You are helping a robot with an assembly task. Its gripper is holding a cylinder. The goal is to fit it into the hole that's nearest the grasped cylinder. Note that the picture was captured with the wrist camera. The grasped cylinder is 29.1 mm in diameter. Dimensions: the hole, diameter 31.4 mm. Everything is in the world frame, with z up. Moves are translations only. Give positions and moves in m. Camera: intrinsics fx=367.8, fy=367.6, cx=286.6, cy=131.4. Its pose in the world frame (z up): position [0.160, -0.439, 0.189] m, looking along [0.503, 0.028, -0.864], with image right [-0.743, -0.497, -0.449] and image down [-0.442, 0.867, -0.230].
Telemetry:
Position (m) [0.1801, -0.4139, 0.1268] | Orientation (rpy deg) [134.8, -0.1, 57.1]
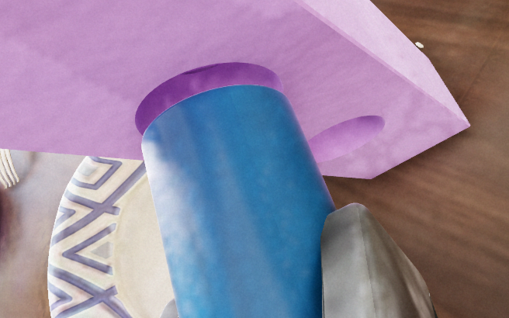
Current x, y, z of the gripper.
[0.1801, -0.4139, 0.1268]
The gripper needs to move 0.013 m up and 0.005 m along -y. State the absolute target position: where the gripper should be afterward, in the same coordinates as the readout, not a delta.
[0.1801, -0.4189, 0.1398]
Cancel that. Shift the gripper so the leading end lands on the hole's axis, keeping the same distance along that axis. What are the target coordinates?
[0.1815, -0.4118, 0.1228]
